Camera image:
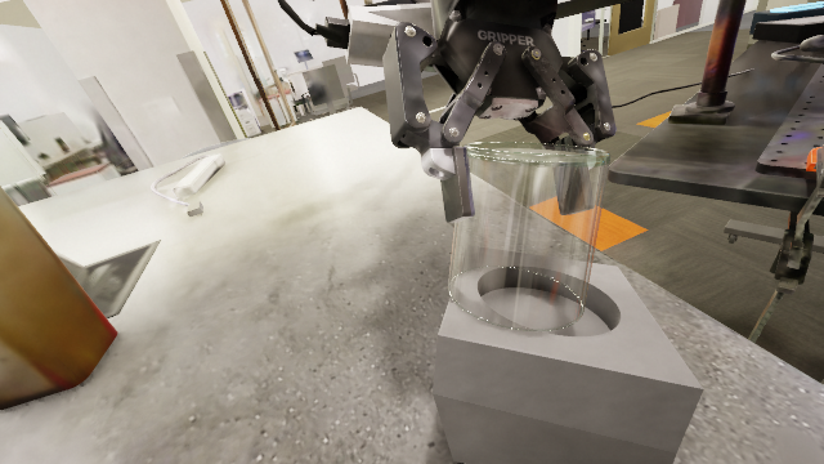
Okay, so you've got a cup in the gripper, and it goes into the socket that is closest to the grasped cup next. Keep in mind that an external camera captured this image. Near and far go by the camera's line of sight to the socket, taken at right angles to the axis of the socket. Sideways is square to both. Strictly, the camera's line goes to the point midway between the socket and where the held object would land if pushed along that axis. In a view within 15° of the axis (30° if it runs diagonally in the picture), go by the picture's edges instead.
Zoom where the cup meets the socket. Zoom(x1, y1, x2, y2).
zoom(350, 114, 700, 464)
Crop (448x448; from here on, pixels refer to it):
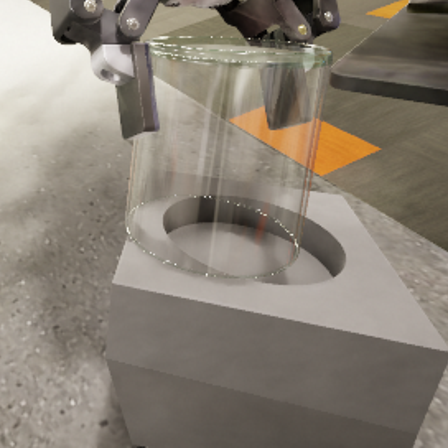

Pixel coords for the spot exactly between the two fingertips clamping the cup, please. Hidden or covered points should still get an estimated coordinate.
(222, 151)

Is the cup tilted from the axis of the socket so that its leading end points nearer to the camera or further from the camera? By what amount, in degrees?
0°

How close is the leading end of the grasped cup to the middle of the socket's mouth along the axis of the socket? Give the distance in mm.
1 mm

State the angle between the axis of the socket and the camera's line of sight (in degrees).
63°

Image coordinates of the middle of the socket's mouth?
(249, 232)

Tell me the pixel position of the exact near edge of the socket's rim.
(244, 278)

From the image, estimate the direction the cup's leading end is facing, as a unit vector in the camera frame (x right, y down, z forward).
[-0.03, 0.95, 0.32]

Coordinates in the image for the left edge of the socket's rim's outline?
(164, 213)

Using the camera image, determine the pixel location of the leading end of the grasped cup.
(207, 231)

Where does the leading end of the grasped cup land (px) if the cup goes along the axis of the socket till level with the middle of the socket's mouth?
(207, 232)

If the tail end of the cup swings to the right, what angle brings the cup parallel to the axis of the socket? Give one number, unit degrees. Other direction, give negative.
1

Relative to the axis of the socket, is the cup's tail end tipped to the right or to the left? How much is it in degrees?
left, 1°

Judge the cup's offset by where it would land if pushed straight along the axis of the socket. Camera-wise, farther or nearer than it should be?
Nearer

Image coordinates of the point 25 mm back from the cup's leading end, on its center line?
(214, 184)
